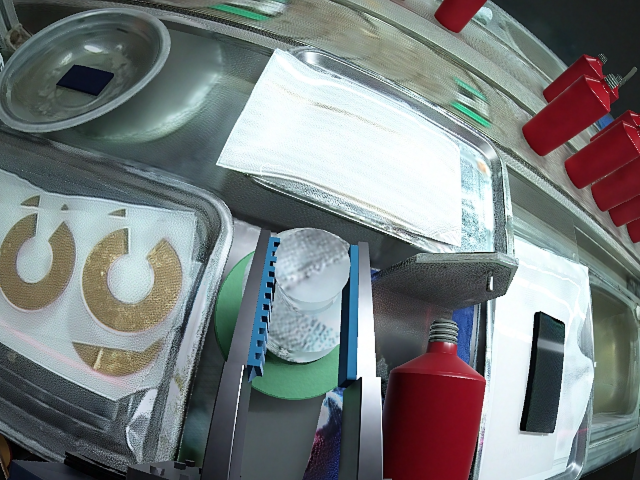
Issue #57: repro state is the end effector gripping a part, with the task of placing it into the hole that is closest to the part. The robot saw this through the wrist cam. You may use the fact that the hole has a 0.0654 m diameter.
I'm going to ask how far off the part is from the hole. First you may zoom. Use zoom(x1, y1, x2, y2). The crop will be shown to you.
zoom(140, 160, 460, 480)
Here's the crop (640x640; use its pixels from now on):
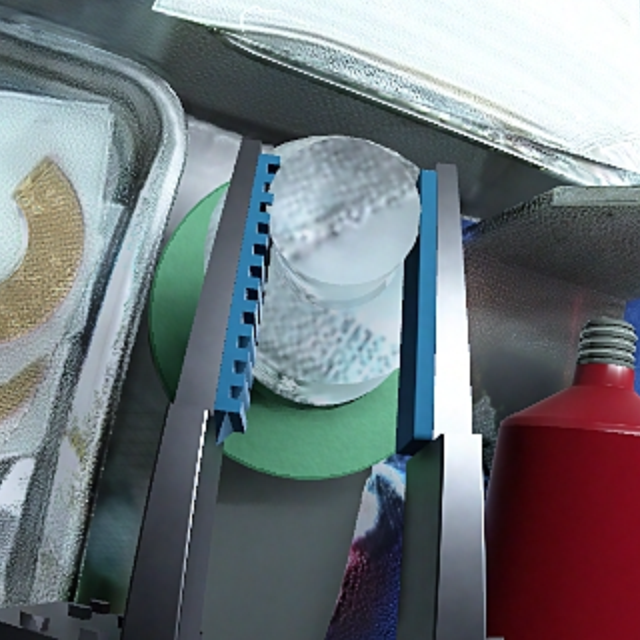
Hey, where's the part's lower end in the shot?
[321, 313]
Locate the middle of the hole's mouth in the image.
[314, 317]
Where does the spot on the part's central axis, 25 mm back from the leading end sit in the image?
[324, 300]
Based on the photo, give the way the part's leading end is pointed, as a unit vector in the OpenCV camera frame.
[-0.09, 0.39, 0.91]
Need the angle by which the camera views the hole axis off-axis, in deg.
16°
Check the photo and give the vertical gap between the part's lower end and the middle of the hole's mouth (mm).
9.3 mm
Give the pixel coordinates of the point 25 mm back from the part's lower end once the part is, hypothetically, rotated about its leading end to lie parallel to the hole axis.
[343, 303]
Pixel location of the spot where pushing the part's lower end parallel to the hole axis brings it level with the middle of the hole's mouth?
[313, 316]
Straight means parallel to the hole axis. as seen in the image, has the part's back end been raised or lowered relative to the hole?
it's been raised.
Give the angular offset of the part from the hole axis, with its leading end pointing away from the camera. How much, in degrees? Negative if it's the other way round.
+11
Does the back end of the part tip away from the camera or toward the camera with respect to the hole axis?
Toward
